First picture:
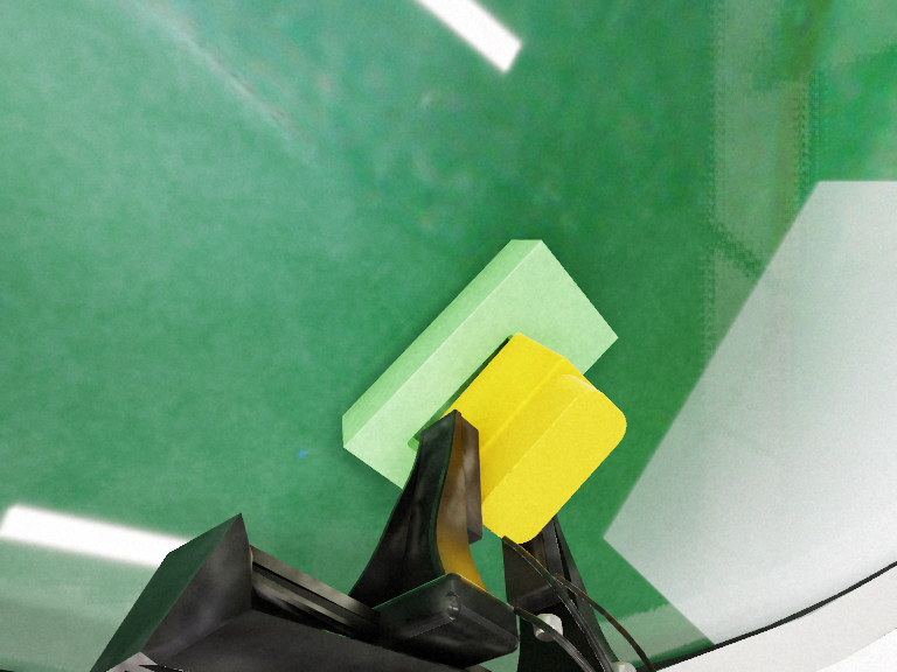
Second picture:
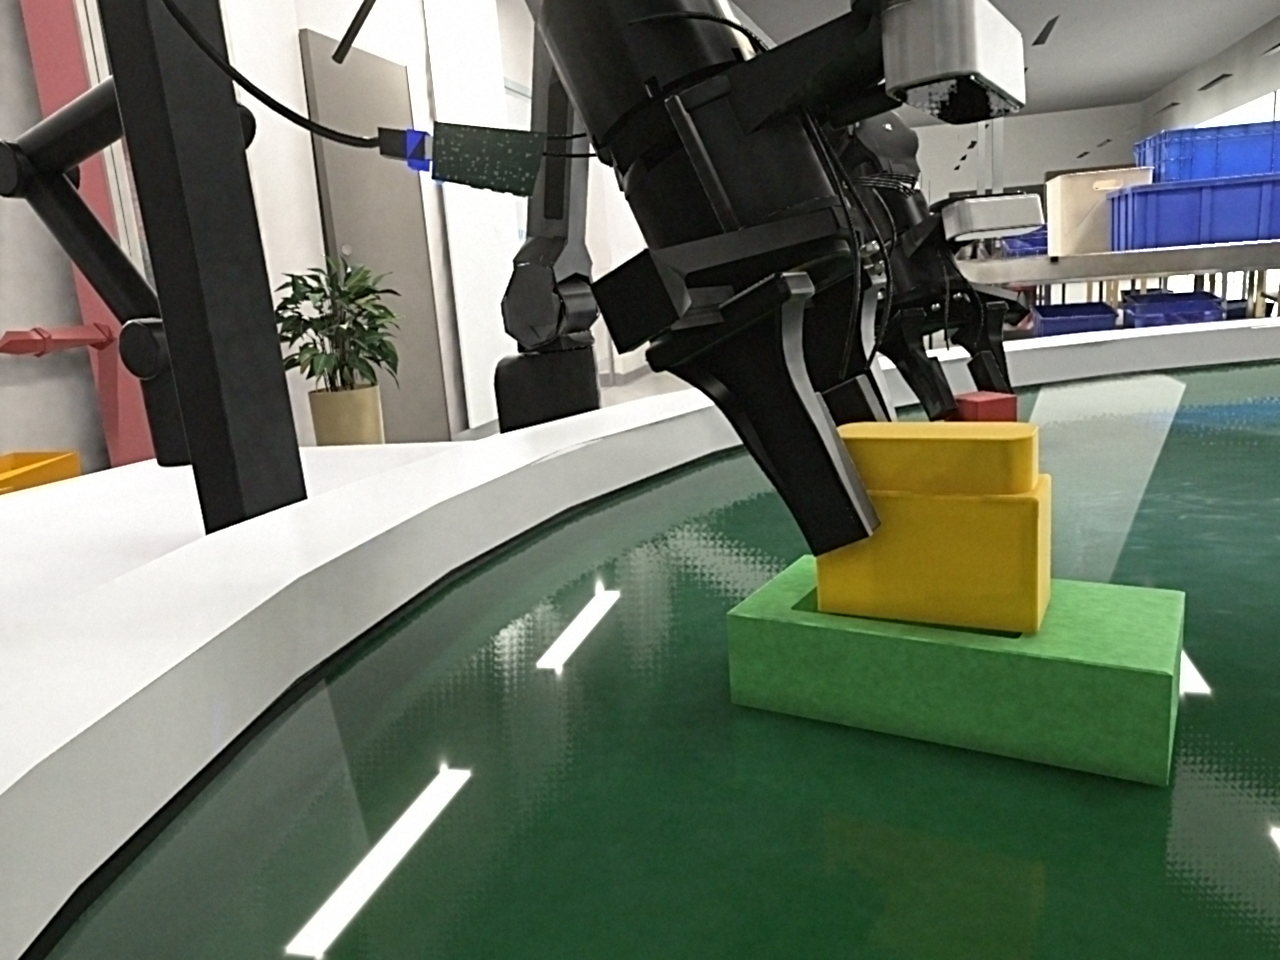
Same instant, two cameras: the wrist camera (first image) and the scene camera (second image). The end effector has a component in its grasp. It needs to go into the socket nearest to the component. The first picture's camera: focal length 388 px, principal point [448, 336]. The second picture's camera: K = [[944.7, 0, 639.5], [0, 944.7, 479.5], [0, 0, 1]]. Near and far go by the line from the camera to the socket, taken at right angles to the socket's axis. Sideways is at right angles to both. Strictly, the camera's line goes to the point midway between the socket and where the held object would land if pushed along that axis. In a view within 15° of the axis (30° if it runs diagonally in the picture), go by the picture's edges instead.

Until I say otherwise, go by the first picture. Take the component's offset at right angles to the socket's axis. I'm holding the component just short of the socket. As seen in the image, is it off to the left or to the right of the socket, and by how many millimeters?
To the right, 5.9 mm

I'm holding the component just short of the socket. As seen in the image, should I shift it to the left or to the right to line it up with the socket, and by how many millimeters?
To the left, 5.9 mm

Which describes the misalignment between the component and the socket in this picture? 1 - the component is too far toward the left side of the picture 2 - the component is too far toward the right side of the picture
2

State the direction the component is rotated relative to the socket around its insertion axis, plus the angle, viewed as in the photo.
counterclockwise, 2°

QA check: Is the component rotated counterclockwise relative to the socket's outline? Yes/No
Yes

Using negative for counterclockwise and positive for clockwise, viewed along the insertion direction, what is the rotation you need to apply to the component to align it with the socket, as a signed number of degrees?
+2°
